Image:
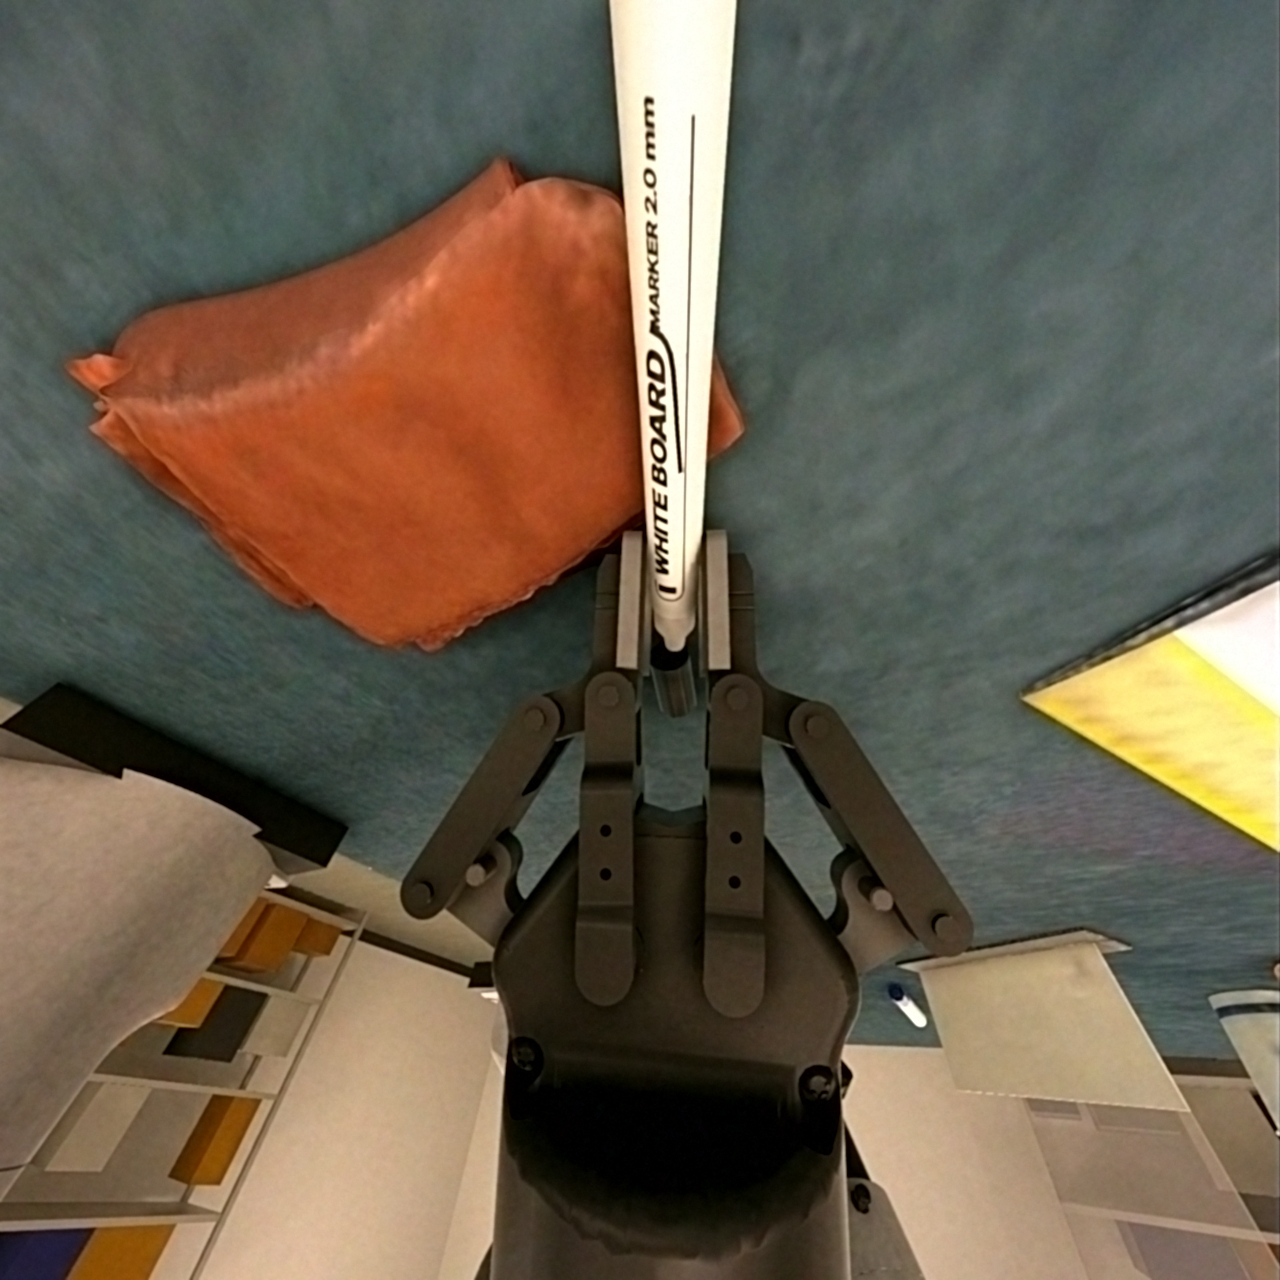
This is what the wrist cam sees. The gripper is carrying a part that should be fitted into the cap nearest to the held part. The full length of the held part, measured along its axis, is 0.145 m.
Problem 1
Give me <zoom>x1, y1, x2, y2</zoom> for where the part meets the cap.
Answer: <zoom>600, 580, 720, 700</zoom>
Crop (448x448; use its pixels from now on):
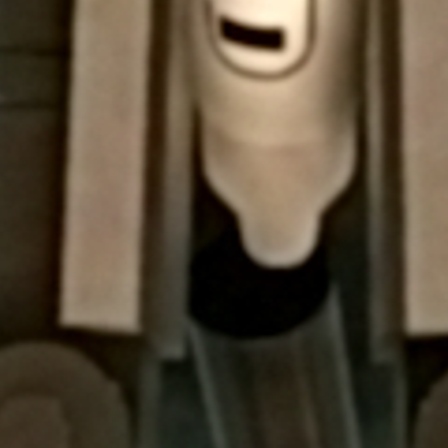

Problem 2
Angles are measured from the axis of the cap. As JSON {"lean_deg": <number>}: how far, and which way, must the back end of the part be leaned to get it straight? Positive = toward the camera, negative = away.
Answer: {"lean_deg": -2}

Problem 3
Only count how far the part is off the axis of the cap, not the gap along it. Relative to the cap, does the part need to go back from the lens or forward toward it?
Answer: Back from the lens, 3 mm.

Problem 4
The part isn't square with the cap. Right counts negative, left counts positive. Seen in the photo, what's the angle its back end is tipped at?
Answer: -6°

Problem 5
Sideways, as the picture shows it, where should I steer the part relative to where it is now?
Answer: Further left

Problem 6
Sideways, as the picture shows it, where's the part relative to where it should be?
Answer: Too far right
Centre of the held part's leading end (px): [279, 278]
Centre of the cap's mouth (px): [256, 280]
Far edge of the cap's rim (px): [247, 230]
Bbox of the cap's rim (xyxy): [189, 229, 323, 334]
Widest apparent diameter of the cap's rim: 135 px
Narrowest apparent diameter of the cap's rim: 104 px
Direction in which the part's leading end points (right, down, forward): [0.06, 0.64, 0.77]
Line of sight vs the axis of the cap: 39 degrees
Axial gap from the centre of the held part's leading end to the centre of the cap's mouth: 4 mm
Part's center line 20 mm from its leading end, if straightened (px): [252, 132]
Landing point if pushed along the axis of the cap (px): [283, 301]
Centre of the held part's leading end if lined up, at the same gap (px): [251, 257]
